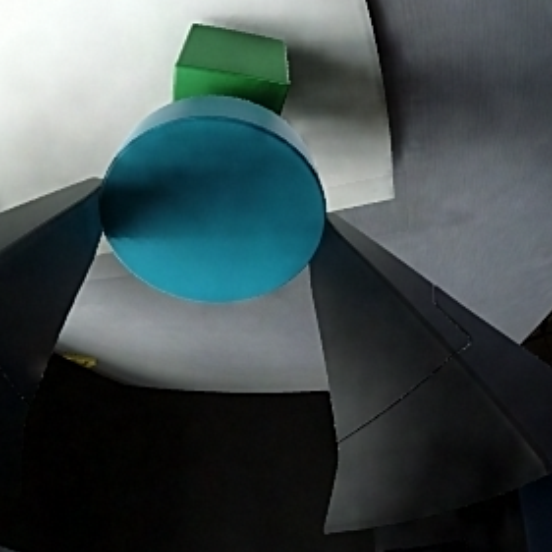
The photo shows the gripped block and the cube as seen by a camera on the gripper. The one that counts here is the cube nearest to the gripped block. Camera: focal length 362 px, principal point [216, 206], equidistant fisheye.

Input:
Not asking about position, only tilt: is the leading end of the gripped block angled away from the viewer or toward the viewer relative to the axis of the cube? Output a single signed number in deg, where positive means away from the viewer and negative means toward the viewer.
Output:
17
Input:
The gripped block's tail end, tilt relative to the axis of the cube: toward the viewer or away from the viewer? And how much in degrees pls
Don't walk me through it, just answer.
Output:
toward, 17°
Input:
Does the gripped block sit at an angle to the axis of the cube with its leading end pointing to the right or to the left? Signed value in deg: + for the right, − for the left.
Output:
-1
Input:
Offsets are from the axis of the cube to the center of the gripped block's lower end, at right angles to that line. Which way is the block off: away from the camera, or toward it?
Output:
away
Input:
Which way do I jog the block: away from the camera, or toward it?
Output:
toward
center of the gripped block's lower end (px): [214, 193]
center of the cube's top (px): [224, 119]
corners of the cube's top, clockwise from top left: [172, 64], [291, 84], [265, 166], [168, 150]
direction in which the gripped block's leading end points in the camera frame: [0.05, -0.57, 0.82]
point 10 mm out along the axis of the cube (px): [220, 146]
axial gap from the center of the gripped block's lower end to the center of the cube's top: 12 mm
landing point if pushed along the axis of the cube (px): [219, 159]
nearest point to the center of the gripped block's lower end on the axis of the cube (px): [219, 152]
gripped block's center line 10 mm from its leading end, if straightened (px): [209, 225]
